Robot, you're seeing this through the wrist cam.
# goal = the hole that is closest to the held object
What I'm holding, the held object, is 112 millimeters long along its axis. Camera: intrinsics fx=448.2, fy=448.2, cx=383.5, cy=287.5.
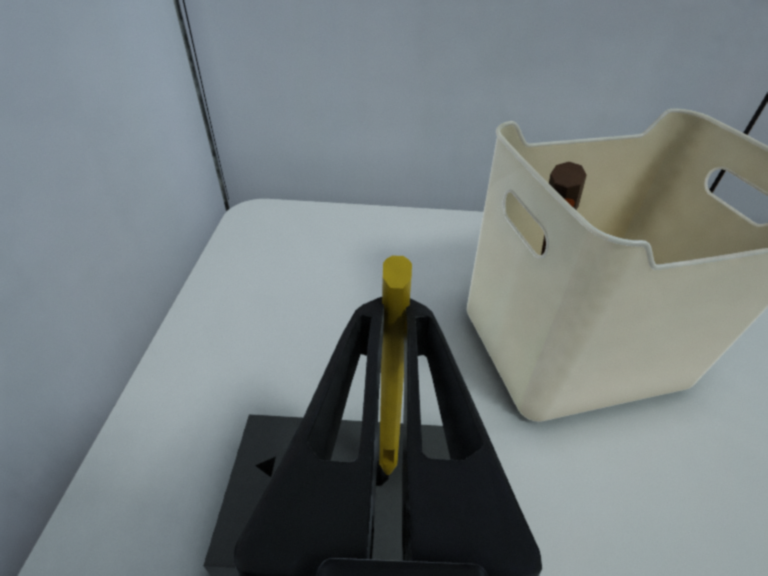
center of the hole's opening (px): x=376, y=473
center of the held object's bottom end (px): x=387, y=472
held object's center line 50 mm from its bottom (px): x=391, y=405
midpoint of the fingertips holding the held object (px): x=395, y=308
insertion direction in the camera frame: [-0.03, 0.73, 0.68]
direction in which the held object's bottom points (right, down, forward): [-0.01, 0.73, 0.69]
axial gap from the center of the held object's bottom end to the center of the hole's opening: 1.9 mm
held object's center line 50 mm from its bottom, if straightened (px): x=393, y=404
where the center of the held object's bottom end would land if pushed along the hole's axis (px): x=387, y=474
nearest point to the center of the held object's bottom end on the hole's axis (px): x=376, y=470
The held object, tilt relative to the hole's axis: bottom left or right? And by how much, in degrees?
right, 1°
